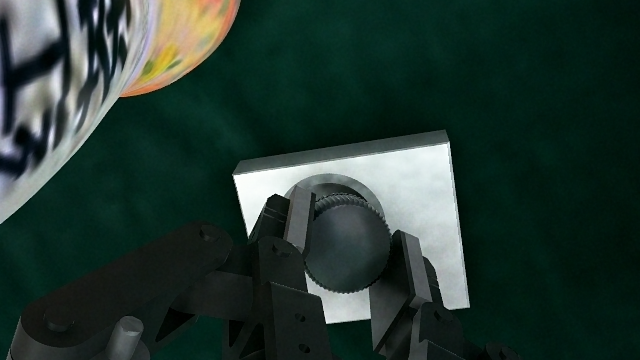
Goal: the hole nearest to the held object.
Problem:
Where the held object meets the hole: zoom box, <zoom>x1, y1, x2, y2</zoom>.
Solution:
<zoom>230, 130, 440, 340</zoom>
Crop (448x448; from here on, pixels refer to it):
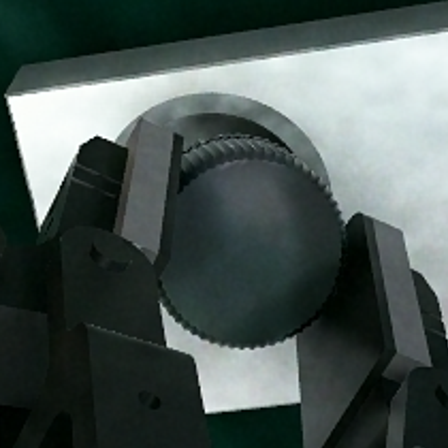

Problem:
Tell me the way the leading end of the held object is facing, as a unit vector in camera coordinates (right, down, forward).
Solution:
[-0.12, -0.10, 0.99]

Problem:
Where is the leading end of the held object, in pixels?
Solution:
[231, 230]

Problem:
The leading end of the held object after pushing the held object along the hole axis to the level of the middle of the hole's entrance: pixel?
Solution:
[235, 203]

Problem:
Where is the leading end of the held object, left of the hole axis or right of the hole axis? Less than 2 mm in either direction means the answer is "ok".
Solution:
Right

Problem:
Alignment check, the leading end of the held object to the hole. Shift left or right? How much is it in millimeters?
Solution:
Left, 3.3 mm

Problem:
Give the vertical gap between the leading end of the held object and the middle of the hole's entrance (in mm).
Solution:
9.7 mm

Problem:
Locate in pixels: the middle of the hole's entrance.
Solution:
[214, 202]

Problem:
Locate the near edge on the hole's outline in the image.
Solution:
[226, 113]

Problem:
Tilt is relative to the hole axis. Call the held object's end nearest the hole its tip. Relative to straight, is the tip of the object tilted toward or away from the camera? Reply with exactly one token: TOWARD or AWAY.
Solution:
AWAY

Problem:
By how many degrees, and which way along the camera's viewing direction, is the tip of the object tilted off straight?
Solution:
17° away from the camera

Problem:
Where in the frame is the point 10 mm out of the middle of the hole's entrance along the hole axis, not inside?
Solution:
[209, 230]

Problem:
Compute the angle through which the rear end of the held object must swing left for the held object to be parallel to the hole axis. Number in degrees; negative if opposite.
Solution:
10

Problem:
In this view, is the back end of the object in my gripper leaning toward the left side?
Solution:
No
